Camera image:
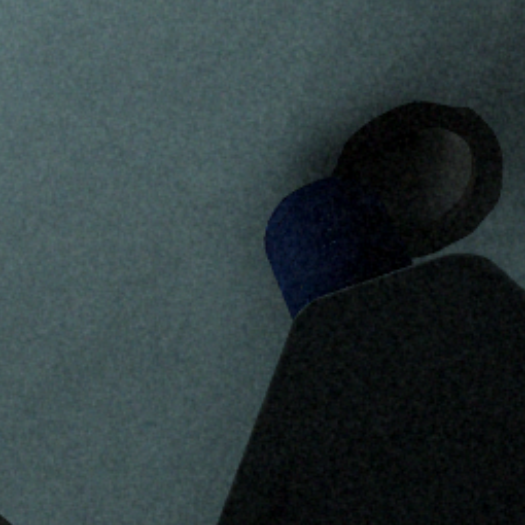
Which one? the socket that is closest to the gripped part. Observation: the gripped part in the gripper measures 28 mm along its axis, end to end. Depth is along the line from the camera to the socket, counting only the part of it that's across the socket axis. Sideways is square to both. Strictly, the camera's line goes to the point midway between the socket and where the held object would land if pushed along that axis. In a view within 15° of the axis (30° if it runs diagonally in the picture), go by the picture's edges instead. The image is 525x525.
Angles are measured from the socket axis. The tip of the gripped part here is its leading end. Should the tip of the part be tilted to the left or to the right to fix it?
The tip should be tilted to the left.
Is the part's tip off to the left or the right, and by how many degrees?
The right, 3°
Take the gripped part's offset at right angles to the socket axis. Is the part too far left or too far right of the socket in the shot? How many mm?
Left, 6.8 mm
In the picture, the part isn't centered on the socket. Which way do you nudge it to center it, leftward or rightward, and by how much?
Rightward, 6.8 mm
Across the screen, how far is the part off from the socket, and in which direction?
6.8 mm to the left
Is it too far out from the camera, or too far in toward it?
Too far in toward the camera, 4.8 mm.
